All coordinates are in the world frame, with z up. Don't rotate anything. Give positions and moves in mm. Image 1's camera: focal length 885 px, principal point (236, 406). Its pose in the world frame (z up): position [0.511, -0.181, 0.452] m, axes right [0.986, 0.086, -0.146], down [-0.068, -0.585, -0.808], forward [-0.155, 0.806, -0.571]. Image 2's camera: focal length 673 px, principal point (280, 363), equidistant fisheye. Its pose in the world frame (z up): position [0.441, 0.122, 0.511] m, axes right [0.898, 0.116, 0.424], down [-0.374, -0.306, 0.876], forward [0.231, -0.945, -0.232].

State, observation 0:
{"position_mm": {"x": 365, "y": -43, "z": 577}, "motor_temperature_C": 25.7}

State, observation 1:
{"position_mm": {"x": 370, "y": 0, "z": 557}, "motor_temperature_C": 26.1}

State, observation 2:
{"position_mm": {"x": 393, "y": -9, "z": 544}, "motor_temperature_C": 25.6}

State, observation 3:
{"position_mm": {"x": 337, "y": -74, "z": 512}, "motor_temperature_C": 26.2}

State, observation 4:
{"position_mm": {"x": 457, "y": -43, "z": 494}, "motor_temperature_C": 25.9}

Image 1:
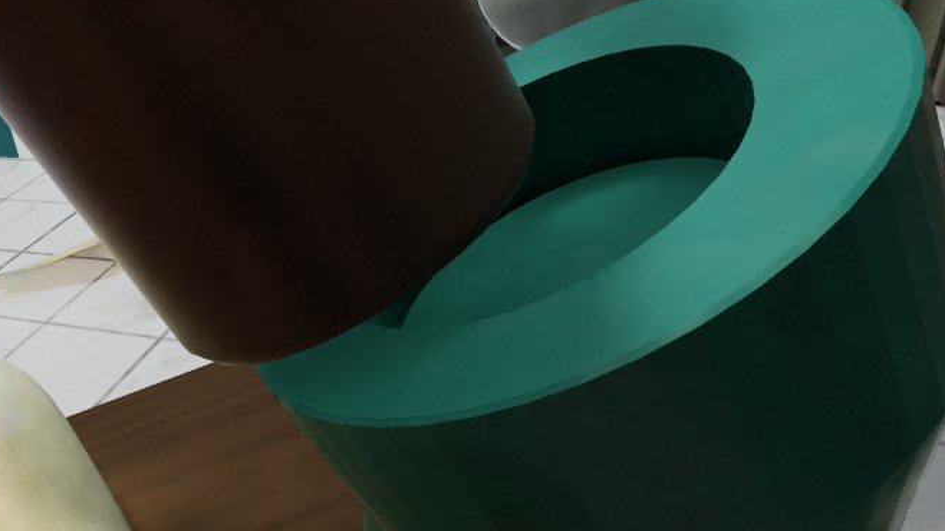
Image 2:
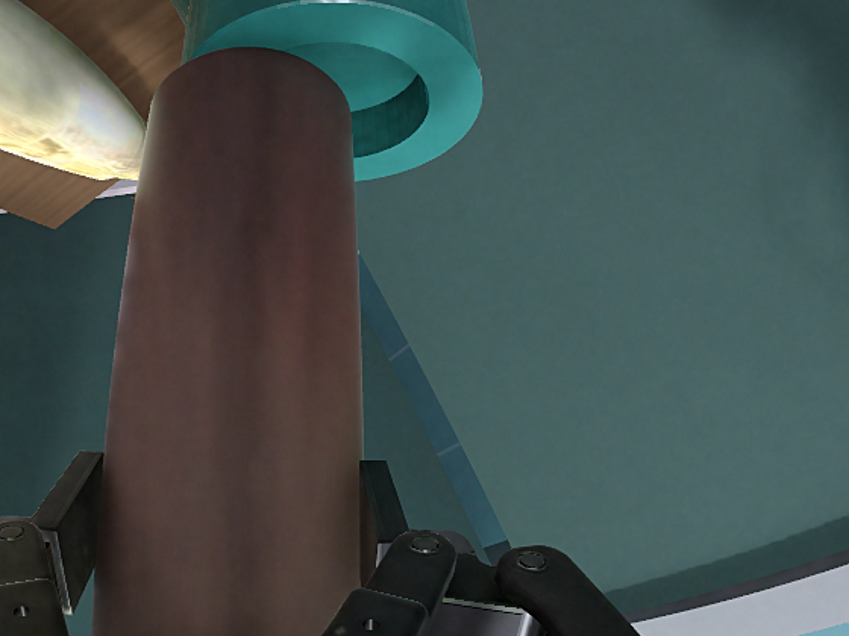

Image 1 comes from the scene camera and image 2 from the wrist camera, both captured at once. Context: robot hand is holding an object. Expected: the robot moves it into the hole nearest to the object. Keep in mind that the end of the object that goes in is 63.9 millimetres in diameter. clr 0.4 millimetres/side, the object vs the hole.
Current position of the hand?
{"x": 457, "y": -43, "z": 494}
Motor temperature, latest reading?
25.9 C
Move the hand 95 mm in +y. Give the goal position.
{"x": 457, "y": 52, "z": 494}
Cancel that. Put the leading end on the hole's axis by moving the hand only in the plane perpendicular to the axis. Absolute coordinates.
{"x": 480, "y": -42, "z": 505}
